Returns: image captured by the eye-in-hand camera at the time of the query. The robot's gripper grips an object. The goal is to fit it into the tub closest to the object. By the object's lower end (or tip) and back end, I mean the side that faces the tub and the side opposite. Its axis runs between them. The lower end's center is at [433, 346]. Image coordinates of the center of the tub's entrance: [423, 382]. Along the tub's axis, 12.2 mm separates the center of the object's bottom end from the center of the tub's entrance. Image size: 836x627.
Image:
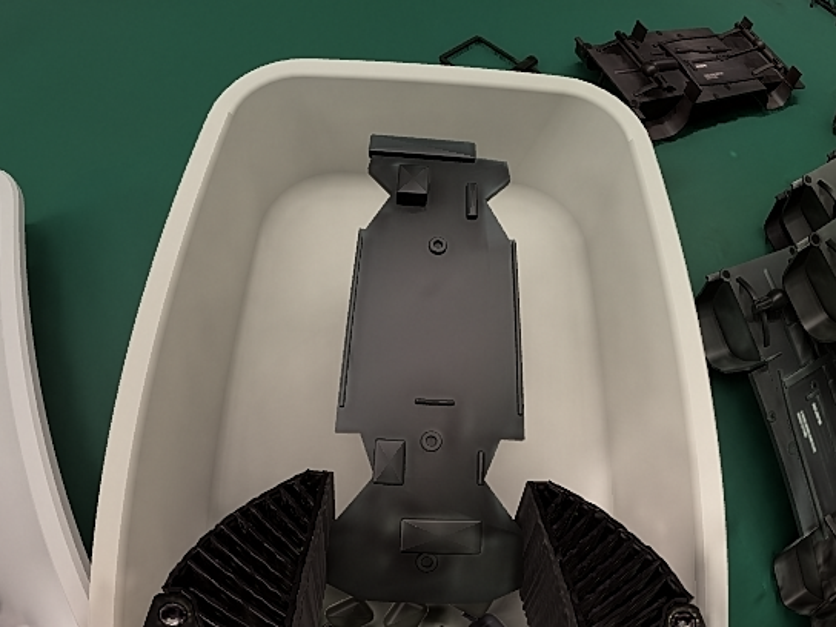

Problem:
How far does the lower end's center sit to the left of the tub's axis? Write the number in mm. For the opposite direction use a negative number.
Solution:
-2
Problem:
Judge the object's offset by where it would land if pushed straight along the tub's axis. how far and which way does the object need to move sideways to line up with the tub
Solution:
2 mm left
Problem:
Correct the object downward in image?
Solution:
Yes
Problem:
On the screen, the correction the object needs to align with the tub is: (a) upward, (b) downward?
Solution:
(b) downward
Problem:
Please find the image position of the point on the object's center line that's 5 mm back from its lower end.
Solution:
[434, 340]
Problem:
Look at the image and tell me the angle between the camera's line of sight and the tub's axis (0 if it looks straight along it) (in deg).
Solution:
14 degrees
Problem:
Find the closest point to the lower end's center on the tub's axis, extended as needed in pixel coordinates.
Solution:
[425, 371]
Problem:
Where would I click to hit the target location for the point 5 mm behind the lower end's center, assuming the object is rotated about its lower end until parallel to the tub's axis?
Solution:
[434, 340]
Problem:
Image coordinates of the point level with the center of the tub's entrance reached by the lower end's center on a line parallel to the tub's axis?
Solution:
[430, 358]
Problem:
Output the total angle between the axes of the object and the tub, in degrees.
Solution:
1 degree
